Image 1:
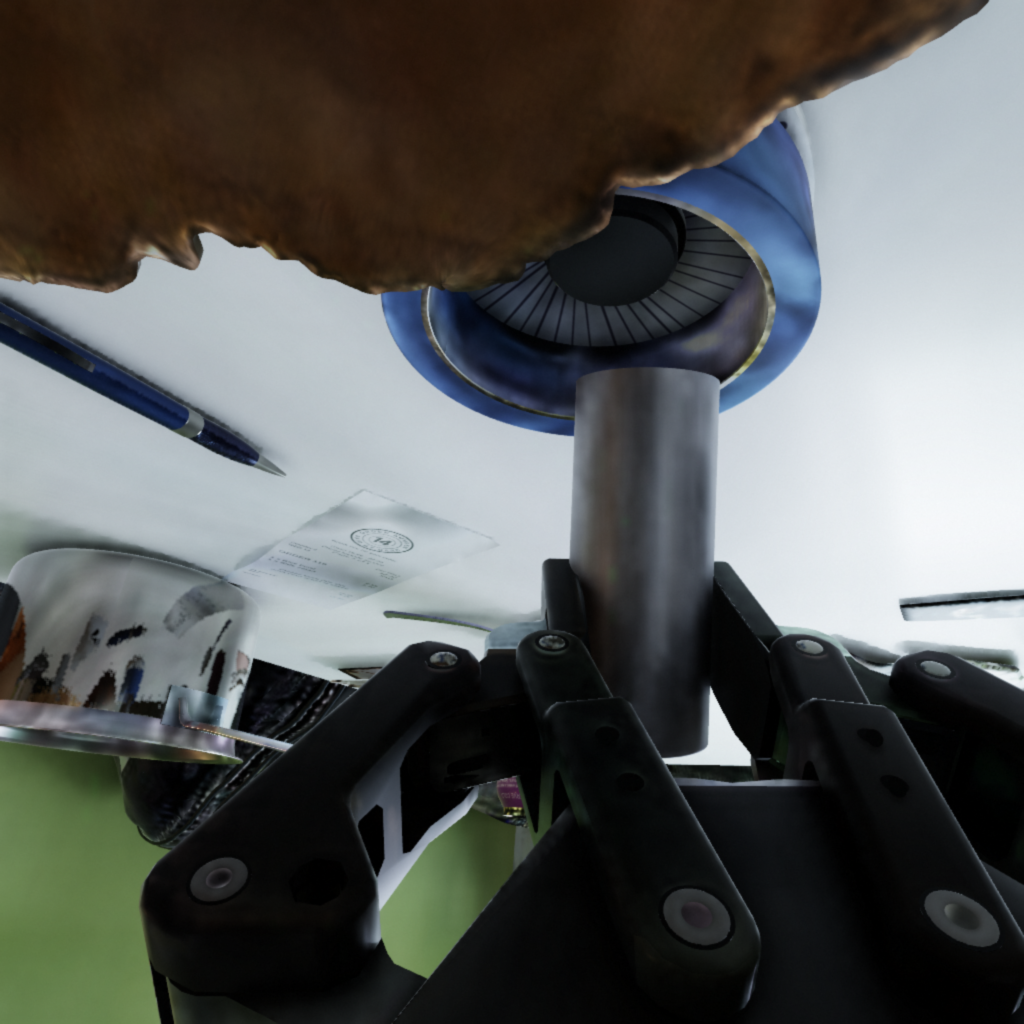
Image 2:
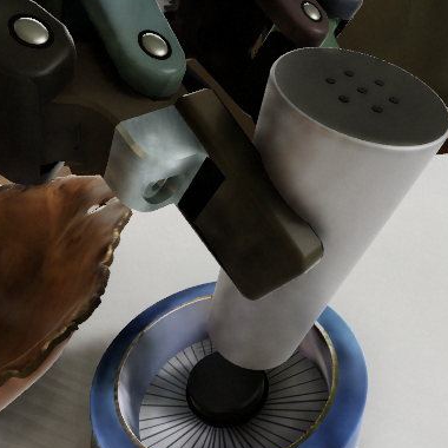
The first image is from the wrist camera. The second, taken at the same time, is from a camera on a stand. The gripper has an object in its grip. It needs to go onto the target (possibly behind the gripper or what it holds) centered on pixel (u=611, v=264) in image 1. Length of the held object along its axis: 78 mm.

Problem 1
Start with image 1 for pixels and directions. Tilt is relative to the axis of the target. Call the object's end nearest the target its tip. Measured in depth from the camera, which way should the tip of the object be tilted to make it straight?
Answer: Away from the camera
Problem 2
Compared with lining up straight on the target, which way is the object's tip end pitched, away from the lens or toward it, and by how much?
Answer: Toward the lens, 23°
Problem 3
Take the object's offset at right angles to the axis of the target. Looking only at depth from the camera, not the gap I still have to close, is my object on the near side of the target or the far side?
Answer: It's on the far side.
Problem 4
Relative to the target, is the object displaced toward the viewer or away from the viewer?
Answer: Away from the viewer
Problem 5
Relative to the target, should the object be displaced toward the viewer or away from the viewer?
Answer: Toward the viewer
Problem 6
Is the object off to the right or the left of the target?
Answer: It's off to the right.
